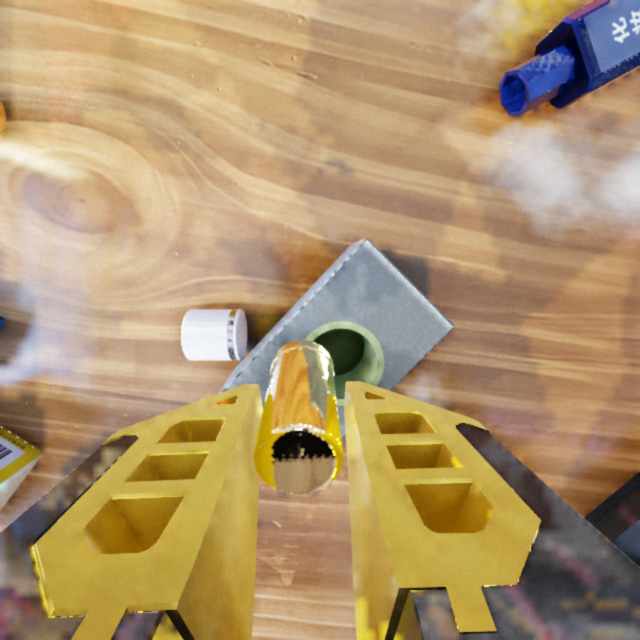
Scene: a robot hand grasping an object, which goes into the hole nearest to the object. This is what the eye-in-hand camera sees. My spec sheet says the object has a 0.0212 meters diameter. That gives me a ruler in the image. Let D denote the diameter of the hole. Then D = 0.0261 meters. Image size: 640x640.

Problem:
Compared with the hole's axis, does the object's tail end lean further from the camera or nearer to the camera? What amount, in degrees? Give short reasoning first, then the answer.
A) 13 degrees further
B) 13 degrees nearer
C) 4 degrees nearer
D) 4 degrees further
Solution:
If it were straight, the object would be seen about 18° from end-on
It's seen about 31° from end-on
Its tail end leans 31 - 18 = 13° further from the camera, so its leading end points nearer to the camera
So: A
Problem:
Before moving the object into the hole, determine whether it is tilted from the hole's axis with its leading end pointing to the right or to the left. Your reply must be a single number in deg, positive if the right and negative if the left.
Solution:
3
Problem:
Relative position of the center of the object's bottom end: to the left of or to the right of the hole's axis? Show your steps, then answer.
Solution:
Leading end at (302, 368), hole at (340, 364)
Gap along the axis ≈ 4.3 mm
Pushed straight in, it lands at (302, 364)
Its miss has a component of 37.4 px to the left
Scale that way ≈ 2.82 px/mm
Offset = 37.4 / 2.82 = 13.3 mm
So: left
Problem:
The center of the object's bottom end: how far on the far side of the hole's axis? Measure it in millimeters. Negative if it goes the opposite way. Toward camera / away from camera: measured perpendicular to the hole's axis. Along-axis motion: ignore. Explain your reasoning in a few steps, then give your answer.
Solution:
Leading end at (302, 368), hole at (340, 364)
Gap along the axis ≈ 4.3 mm
Pushed straight in, it lands at (302, 364)
Its miss has a component of 6.7 px nearer to the camera
Scale that way ≈ 2.71 px/mm
Offset = 6.7 / 2.71 = 2.5 mm
So: -2.5
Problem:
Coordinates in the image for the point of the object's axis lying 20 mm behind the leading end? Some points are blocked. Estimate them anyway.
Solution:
(301, 404)
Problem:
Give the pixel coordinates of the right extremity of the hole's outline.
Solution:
(376, 358)
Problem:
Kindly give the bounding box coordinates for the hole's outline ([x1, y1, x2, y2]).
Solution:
[303, 328, 377, 399]
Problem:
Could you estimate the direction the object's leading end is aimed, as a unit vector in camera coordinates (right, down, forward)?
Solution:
[-0.03, -0.39, 0.92]
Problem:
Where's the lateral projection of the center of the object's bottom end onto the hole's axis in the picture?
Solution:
(341, 368)
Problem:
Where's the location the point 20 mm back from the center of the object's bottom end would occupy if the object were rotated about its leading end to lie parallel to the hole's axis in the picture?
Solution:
(302, 390)
